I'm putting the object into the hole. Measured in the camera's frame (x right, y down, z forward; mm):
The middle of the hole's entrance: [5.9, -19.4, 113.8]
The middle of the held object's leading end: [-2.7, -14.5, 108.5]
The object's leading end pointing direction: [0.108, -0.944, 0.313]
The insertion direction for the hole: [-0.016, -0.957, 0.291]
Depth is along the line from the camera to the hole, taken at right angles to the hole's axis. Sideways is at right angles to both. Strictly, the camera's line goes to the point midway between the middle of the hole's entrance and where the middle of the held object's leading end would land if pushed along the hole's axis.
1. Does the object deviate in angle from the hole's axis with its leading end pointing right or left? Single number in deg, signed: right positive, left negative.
7

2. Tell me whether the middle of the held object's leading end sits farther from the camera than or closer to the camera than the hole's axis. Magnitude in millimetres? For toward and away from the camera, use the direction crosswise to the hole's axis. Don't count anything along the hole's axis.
Closer, 3.9 mm

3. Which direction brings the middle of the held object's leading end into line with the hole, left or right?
Right

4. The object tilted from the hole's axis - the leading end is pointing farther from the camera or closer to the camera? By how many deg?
Farther, 2°
